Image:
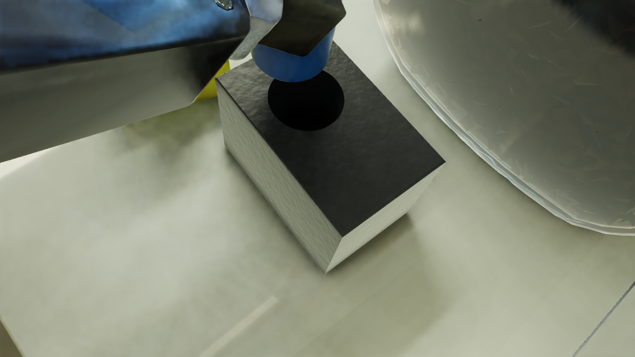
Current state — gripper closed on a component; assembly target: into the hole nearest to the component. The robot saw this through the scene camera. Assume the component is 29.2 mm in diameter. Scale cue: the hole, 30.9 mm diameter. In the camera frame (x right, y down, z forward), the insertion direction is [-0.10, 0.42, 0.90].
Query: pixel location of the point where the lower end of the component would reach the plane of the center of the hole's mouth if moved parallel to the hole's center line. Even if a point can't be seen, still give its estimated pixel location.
[287, 79]

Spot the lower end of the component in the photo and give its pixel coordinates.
[289, 50]

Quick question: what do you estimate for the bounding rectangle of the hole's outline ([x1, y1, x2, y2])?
[267, 66, 344, 130]

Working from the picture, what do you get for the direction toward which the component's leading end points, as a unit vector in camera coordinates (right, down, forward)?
[-0.14, 0.42, 0.90]

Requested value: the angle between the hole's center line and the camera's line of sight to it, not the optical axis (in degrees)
34.5°

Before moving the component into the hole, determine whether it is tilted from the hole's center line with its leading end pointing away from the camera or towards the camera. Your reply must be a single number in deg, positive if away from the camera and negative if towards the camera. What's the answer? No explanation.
-0.6

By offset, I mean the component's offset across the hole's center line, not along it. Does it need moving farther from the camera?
No.

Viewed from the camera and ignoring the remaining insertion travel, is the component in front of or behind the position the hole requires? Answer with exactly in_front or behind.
behind

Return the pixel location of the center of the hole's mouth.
[306, 97]

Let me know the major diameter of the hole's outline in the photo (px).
77 px

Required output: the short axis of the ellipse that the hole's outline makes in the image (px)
64 px

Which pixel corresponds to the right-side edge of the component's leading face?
[328, 56]
